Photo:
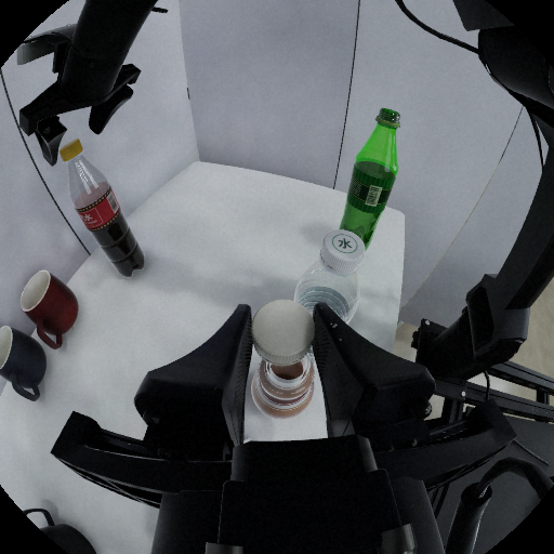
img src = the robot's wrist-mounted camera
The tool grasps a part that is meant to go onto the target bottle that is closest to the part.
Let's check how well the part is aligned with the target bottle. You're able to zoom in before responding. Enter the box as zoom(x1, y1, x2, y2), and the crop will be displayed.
zoom(230, 270, 370, 410)
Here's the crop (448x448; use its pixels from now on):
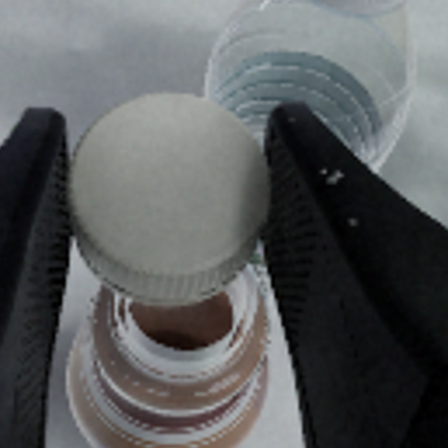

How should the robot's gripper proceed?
Move the part 0.005 m to the right and 0.010 m toward the viewer. Then push it straight on.

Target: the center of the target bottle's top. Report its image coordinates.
(186, 292)

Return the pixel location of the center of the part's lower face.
(166, 216)

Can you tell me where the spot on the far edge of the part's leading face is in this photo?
(178, 133)

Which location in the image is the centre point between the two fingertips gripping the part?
(166, 149)

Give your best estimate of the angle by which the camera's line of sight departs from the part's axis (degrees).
21

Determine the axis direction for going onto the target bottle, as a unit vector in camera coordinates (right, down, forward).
[-0.01, 0.59, 0.81]

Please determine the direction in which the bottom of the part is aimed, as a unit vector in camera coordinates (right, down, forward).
[-0.01, 0.59, 0.81]

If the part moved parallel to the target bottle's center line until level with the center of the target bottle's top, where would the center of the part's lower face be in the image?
(164, 237)

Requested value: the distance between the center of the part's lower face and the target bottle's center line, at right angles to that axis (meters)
0.011
